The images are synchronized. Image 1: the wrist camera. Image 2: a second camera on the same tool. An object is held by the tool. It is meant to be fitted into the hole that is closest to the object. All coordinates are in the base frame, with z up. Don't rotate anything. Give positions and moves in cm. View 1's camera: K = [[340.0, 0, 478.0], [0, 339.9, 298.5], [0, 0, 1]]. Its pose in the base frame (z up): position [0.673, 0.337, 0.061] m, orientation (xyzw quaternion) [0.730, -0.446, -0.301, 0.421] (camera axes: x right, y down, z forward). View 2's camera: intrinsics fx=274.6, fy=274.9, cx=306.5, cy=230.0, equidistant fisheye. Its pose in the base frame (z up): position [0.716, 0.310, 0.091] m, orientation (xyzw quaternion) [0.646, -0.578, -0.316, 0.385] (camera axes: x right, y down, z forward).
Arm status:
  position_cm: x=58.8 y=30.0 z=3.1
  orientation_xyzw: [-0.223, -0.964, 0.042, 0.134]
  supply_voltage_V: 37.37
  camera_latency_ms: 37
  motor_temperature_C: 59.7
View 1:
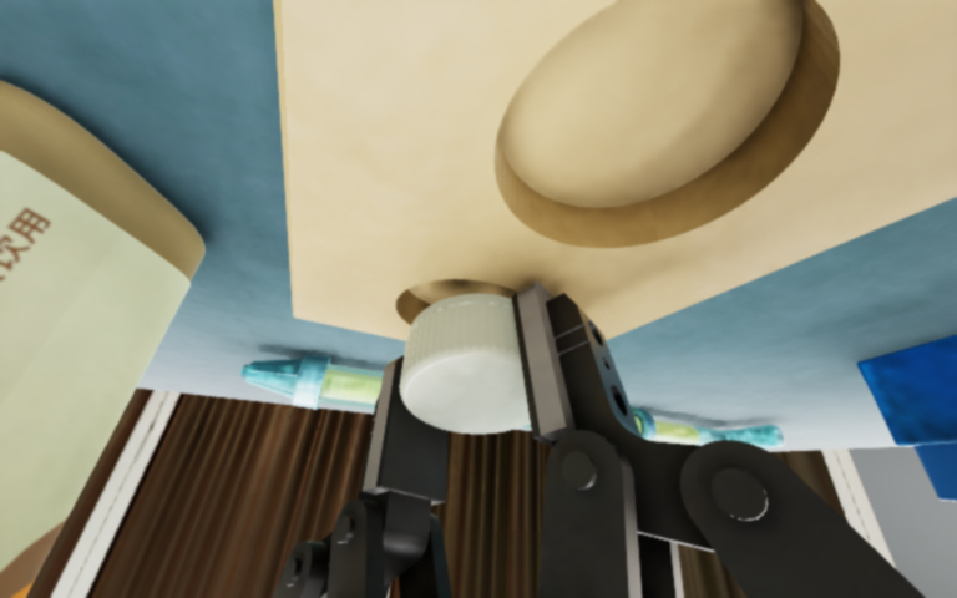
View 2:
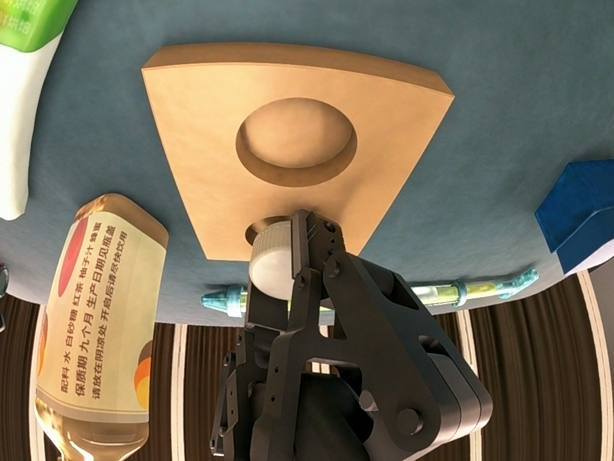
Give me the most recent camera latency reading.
37 ms
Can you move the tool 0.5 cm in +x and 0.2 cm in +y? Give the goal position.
x=59.3 y=30.2 z=3.1
